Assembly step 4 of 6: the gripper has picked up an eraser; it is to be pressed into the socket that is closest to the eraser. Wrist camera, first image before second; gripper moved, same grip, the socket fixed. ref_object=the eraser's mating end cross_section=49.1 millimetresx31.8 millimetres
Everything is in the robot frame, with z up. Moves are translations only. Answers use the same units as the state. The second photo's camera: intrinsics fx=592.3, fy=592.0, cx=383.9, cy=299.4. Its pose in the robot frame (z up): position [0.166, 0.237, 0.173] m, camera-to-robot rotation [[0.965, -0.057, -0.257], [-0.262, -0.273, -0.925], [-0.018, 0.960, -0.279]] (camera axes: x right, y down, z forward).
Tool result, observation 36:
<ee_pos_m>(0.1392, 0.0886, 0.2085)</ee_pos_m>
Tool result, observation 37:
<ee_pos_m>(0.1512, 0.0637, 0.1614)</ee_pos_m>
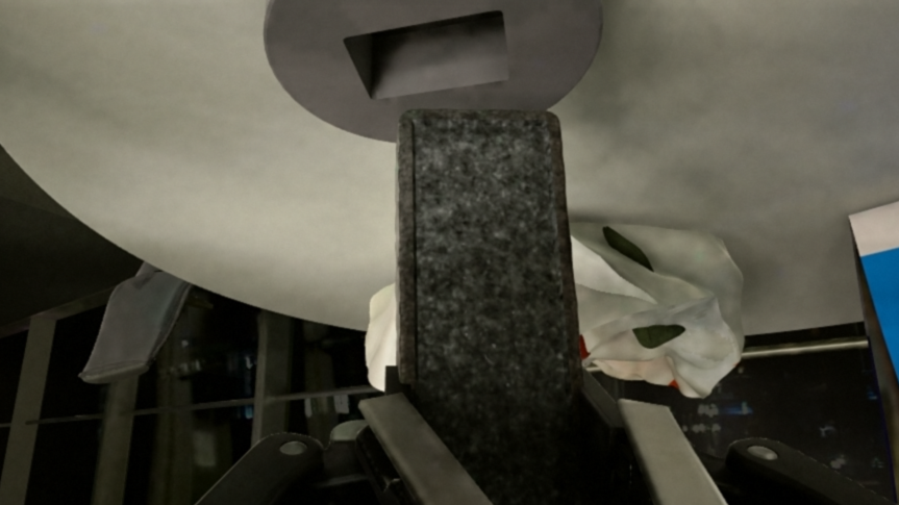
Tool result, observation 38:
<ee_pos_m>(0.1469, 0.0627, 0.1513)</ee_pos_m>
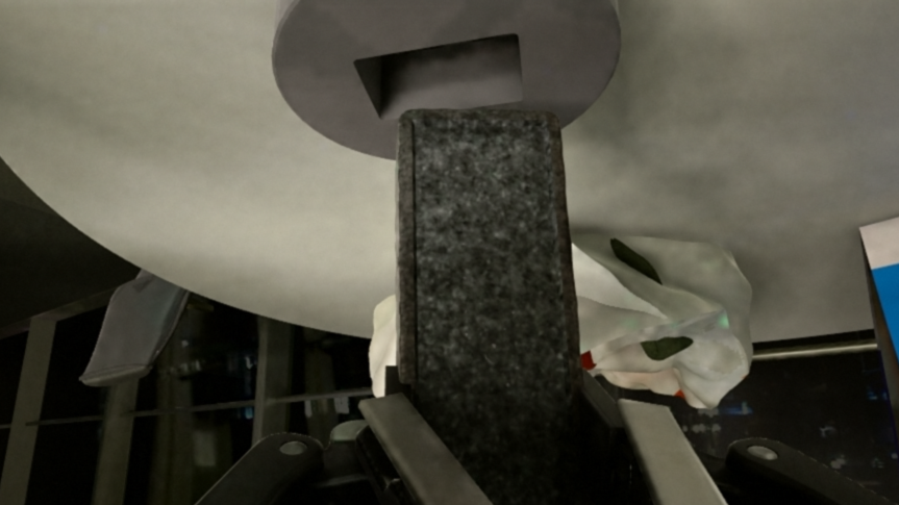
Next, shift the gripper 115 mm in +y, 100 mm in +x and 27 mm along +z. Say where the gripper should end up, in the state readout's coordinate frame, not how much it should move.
(0.2469, 0.1777, 0.1783)
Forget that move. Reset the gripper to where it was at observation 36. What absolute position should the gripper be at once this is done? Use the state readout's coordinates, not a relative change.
(0.1392, 0.0886, 0.2085)
